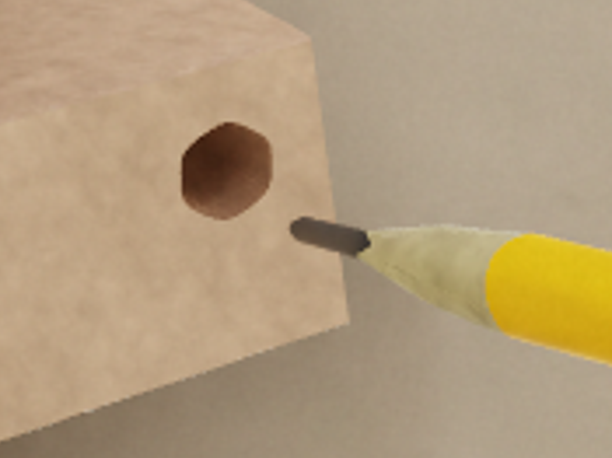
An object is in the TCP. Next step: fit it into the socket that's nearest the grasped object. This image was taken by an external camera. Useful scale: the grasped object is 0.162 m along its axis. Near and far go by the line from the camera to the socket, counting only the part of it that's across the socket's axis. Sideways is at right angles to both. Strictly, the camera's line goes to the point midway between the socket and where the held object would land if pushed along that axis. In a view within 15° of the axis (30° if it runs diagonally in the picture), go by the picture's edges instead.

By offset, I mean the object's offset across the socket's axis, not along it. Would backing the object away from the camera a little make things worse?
No

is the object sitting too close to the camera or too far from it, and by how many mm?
too close to the camera, 3.7 mm

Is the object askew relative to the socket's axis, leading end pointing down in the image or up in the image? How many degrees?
down, 11.8 degrees

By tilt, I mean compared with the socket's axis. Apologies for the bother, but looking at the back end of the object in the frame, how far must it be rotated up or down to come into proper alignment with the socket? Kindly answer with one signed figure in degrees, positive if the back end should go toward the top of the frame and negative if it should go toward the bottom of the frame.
-11.8°

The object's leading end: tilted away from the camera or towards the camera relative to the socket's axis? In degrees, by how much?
towards, 3.8 degrees
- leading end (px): x=293, y=227
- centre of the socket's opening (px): x=226, y=171
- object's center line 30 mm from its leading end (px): x=568, y=297
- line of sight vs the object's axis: 37.8 degrees
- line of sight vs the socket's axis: 30.6 degrees
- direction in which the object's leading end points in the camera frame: [-0.75, -0.13, 0.65]
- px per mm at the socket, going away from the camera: 11.0
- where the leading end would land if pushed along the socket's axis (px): x=187, y=156
